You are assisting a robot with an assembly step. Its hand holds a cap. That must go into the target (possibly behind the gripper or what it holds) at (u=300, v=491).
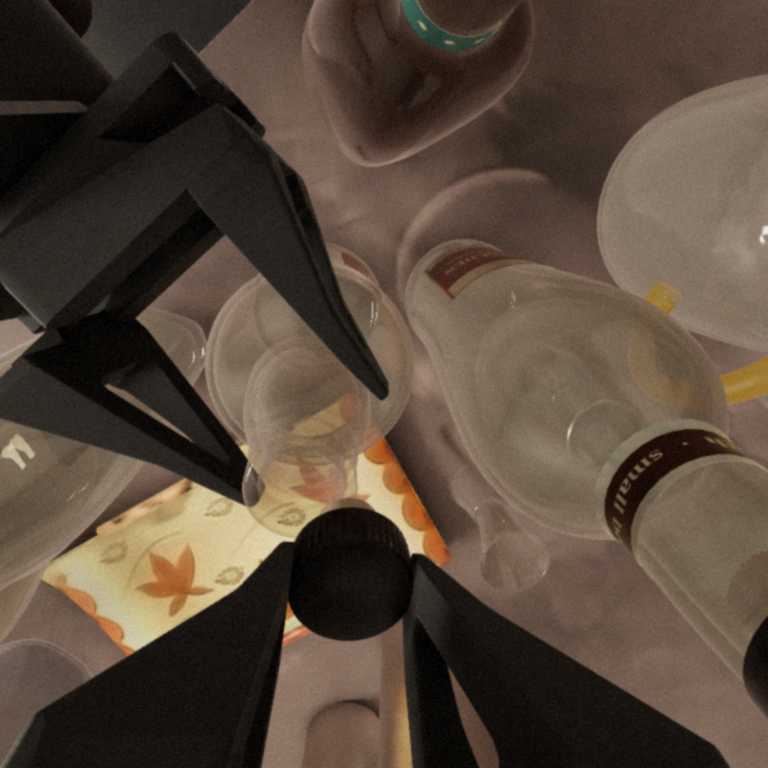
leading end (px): (348, 521)
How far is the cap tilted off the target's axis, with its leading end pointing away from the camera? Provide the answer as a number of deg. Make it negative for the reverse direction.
0
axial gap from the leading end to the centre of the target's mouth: 3.2 mm
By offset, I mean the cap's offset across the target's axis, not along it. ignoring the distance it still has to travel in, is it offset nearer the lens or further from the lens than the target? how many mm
further from the lens, 7.2 mm
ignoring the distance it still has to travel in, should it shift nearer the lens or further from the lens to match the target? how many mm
nearer the lens, 7.2 mm
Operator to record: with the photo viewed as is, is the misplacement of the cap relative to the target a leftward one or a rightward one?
Rightward
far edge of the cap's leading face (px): (348, 545)
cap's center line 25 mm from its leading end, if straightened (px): (352, 586)
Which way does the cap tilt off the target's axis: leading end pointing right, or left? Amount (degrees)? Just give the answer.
right, 1 degree
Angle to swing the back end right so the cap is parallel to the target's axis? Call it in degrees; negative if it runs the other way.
1
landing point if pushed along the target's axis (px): (348, 514)
